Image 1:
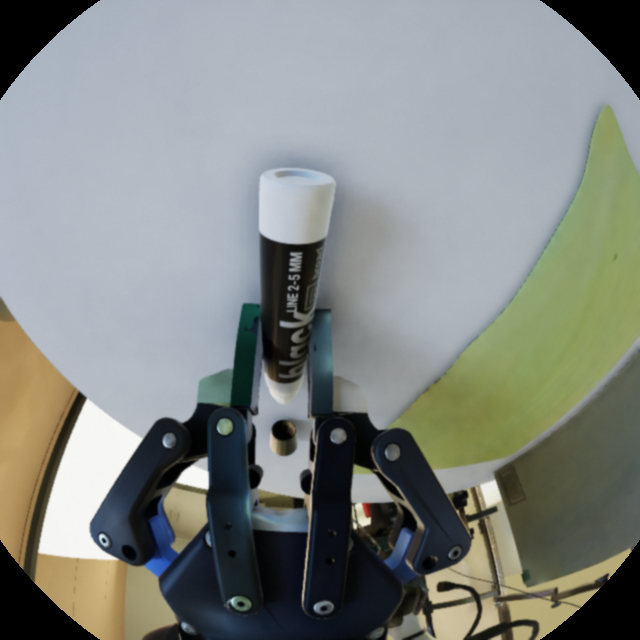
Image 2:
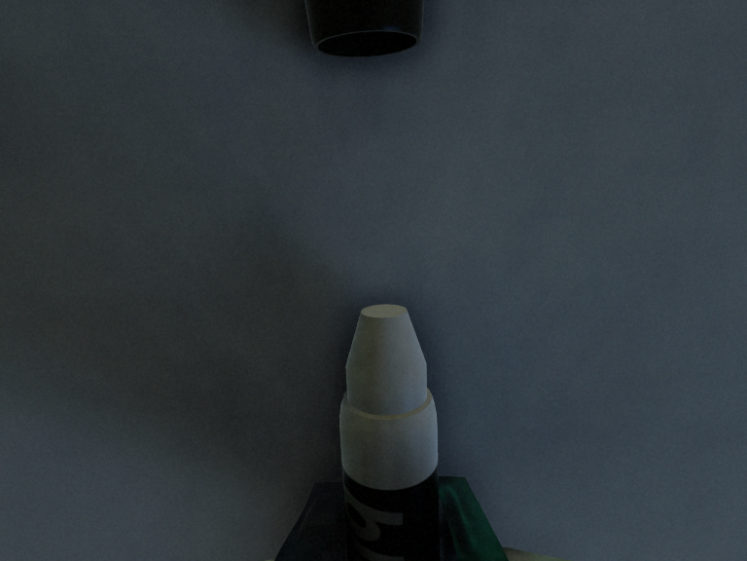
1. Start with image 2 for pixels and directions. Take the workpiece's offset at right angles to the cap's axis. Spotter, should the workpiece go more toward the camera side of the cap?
No

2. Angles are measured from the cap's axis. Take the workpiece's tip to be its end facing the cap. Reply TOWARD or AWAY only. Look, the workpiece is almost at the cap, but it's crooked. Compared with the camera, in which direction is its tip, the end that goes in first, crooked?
AWAY

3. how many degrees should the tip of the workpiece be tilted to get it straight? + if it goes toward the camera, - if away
+5°

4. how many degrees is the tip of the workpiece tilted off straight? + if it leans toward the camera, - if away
-5°
